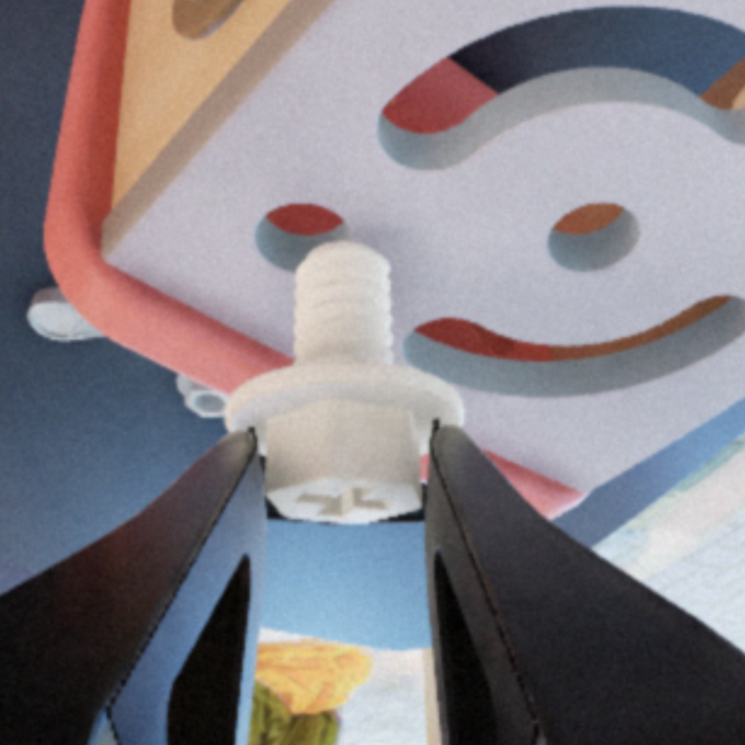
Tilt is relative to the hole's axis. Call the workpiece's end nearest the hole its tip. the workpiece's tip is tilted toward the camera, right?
yes
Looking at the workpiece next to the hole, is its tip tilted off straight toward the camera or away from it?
Its tip is tilted off toward the camera.
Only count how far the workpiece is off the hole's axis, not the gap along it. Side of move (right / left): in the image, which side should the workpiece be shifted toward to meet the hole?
Left
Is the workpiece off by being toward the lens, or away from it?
Toward the lens, 2.1 mm.
